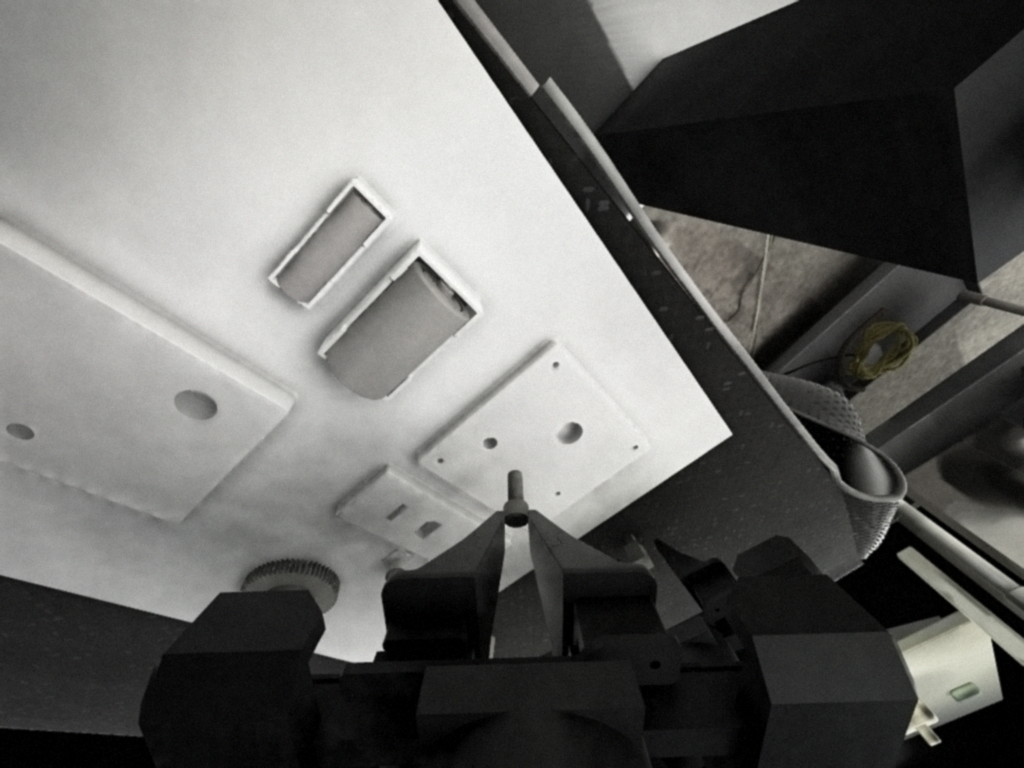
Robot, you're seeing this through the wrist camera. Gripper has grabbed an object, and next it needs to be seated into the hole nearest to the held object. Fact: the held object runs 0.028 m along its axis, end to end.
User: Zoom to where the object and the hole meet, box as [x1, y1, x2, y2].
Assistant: [460, 410, 570, 520]
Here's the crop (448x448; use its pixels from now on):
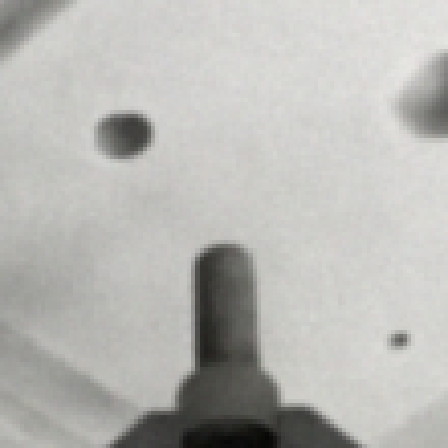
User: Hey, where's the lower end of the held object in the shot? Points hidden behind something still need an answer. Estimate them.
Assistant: (223, 264)
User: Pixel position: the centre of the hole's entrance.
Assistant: (122, 136)
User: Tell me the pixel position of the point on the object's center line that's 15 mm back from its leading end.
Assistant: (226, 357)
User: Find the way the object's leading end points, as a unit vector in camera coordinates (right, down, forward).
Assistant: [-0.02, -0.58, 0.81]
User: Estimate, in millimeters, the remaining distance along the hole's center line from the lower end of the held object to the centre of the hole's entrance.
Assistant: 27 mm
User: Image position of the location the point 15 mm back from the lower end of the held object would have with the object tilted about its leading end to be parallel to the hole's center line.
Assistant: (245, 350)
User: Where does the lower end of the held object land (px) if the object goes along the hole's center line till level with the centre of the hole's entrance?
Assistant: (190, 132)
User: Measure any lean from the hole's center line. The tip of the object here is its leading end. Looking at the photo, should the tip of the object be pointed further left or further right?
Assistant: It should be pointed further left.
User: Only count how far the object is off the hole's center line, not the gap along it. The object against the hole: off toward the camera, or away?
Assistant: away
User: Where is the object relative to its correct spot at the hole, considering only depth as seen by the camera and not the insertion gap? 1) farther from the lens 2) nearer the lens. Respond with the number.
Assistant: 1
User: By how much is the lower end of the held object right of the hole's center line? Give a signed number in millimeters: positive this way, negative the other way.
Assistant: 10
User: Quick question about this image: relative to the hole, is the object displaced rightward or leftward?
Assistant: It's displaced rightward.
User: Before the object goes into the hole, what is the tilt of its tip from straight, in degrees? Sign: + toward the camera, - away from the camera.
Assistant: +3°
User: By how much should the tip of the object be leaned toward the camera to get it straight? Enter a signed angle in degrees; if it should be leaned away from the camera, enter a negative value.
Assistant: -3°
